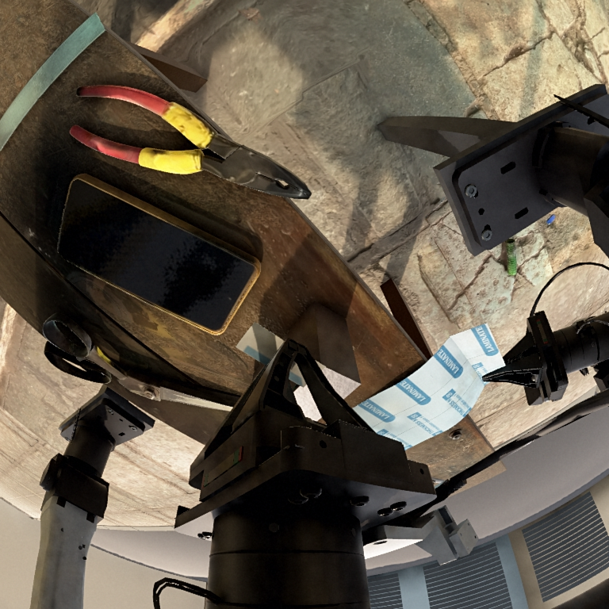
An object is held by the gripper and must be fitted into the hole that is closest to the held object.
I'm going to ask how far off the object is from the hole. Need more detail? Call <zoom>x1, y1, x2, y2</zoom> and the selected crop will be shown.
<zoom>200, 270, 370, 440</zoom>
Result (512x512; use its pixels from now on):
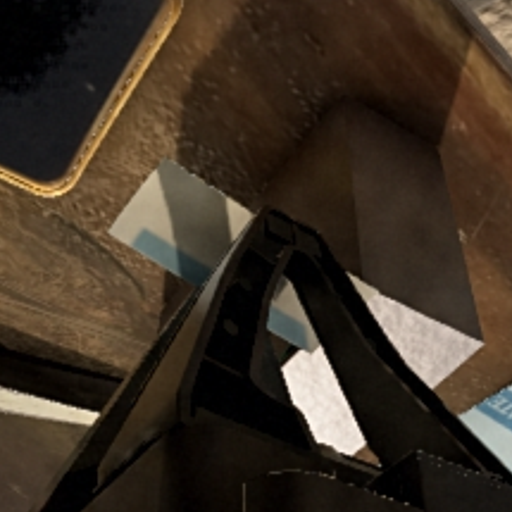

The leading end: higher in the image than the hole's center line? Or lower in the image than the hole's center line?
Higher

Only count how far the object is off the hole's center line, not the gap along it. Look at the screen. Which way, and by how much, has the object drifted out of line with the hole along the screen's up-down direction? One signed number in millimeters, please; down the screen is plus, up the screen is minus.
-3.8 mm

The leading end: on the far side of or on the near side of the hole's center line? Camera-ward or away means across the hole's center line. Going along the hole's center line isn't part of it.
Near side

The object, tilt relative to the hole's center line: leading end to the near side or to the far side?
Near side

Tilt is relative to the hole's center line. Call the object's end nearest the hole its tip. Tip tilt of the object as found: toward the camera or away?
As found, the tip is tilted 5° toward the camera.

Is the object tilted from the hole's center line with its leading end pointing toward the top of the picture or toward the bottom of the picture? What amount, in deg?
6° down

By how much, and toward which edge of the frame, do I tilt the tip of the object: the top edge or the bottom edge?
6° toward the top edge

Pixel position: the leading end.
(344, 321)

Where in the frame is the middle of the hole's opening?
(311, 325)

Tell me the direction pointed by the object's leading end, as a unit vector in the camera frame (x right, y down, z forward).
[0.80, 0.55, 0.24]

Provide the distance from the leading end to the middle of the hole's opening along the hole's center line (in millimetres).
1.0

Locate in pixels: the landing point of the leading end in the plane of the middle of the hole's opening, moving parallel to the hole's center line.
(348, 323)
